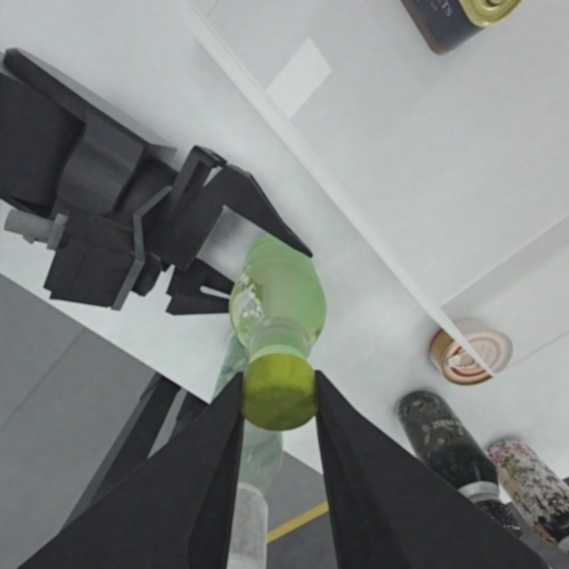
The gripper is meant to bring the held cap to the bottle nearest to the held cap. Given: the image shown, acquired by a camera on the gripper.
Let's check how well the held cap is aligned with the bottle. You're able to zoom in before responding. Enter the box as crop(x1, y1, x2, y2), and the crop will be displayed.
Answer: crop(210, 310, 340, 440)
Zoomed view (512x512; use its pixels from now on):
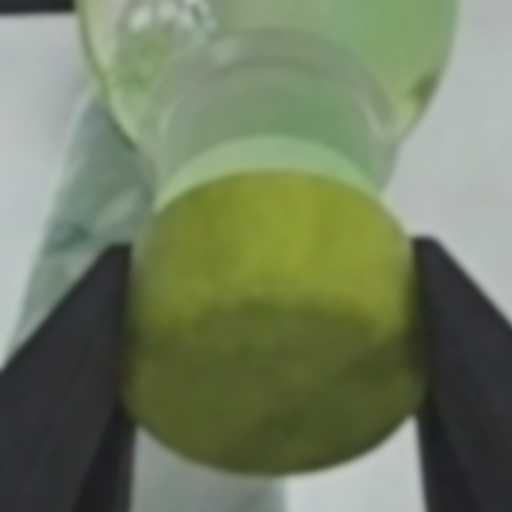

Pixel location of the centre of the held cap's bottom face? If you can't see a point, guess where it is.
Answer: (273, 274)

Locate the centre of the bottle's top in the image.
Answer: (269, 232)

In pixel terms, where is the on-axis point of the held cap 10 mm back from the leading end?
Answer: (273, 358)

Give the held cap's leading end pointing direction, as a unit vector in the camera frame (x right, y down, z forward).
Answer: [-0.02, -0.49, 0.87]

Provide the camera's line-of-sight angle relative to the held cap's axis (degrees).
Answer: 50

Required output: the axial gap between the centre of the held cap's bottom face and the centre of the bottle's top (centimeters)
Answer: 0.43

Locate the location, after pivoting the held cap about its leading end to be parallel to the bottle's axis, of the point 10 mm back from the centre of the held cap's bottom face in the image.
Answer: (274, 350)

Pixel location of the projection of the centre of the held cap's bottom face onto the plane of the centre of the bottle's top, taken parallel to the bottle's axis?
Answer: (272, 245)

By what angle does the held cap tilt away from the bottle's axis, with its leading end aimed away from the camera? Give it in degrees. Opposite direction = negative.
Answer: -6

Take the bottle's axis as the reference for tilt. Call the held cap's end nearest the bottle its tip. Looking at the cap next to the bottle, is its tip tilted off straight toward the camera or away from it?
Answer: Its tip is tilted off toward the camera.

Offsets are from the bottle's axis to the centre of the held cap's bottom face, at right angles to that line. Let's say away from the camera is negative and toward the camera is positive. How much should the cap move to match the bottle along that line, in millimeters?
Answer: +1.7 mm

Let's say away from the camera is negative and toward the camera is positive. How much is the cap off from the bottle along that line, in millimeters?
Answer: -1.7 mm
